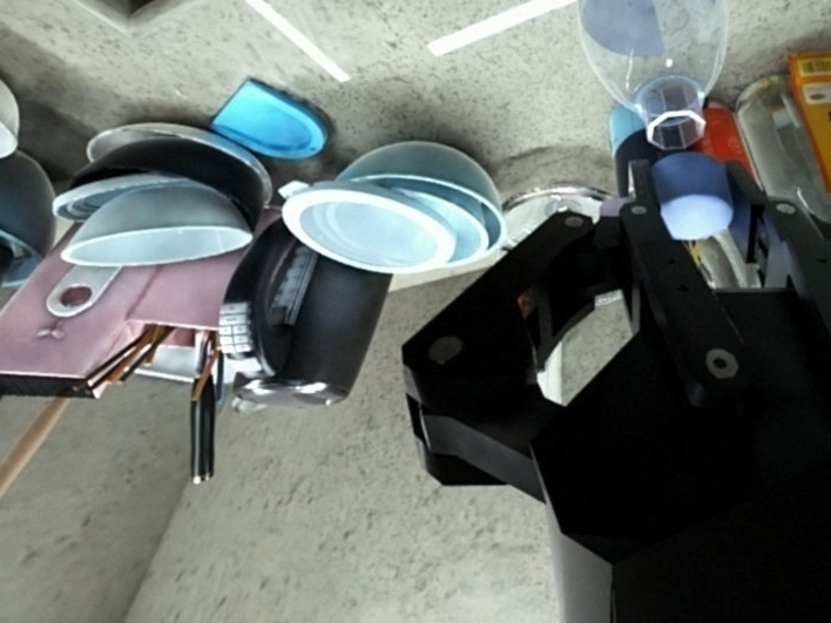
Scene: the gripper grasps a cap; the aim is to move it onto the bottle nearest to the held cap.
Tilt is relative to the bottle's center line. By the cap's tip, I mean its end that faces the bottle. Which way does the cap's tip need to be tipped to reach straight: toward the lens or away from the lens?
Toward the lens, by 4.4°.

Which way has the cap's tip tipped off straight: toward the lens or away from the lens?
Away from the lens, by 4.4°.

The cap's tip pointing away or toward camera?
away

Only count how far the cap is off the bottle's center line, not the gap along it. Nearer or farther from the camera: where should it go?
nearer

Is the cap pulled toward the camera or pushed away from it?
pushed

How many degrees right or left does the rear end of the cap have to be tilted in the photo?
2.3° right.

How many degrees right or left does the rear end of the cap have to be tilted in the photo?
2.3° right.
